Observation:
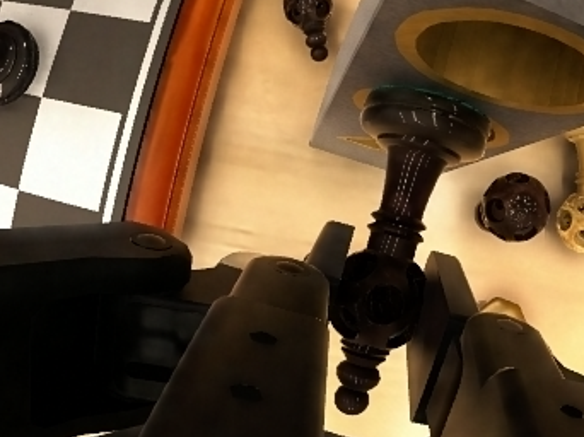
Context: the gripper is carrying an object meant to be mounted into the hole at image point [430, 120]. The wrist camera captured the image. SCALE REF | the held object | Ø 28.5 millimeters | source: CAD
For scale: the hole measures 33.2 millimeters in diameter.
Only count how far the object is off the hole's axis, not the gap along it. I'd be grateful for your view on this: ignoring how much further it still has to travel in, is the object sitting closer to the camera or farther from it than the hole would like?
closer
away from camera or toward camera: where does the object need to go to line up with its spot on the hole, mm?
away from camera, 17 mm
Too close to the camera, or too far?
Too close.
